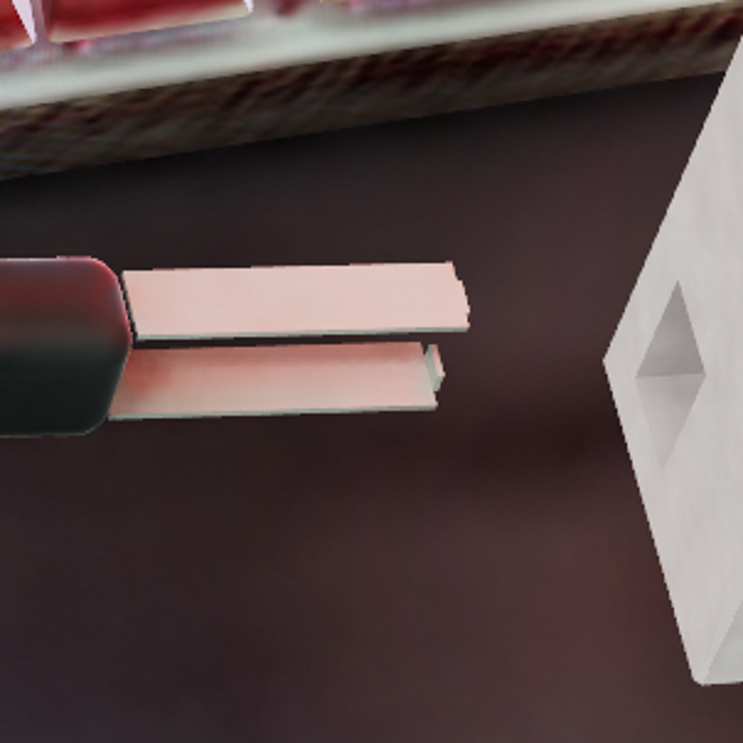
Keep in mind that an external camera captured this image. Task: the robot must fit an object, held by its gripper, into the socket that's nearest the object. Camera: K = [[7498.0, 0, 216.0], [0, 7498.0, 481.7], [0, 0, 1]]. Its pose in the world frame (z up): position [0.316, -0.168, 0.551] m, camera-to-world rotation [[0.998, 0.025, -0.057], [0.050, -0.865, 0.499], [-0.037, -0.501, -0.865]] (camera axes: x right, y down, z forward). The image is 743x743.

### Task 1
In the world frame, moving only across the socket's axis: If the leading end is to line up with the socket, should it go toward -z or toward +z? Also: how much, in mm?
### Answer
+z, 3 mm

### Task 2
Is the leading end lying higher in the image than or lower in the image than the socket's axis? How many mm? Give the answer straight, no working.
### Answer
Higher, 4 mm

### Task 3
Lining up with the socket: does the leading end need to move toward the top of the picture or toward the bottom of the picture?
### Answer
Down

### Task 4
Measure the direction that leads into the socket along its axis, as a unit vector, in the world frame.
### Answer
[0.94, 0.25, -0.24]

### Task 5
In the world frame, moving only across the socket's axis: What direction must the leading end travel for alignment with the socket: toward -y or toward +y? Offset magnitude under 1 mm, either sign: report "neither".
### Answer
-y

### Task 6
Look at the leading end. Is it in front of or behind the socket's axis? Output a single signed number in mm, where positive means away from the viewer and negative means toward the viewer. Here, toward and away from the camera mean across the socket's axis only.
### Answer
6

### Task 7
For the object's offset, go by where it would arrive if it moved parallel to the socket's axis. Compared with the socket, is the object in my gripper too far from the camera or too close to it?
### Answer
It's too far from the camera.

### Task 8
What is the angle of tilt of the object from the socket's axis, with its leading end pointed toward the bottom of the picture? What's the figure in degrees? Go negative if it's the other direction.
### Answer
2

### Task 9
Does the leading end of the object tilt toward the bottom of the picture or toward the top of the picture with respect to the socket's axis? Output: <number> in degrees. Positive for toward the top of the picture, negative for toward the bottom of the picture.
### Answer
-2

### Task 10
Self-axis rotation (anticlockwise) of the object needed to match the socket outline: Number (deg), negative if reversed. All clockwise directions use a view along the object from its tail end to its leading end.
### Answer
-2

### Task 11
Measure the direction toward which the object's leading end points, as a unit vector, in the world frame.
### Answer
[0.94, 0.22, -0.27]

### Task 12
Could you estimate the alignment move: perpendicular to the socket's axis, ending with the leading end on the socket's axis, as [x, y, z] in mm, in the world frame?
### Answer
[2.3, -6.2, 2.7]
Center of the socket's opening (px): [670, 376]
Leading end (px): [449, 336]
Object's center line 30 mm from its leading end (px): [70, 347]
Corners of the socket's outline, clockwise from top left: [678, 278], [706, 375], [662, 473], [634, 378]
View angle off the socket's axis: 70°
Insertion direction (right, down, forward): [0.96, -0.07, 0.28]

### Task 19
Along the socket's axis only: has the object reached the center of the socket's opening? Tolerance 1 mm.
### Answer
No
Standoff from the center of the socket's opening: 15 mm
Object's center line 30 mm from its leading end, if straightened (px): [69, 361]
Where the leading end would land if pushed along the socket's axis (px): [640, 323]
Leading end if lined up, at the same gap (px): [477, 389]
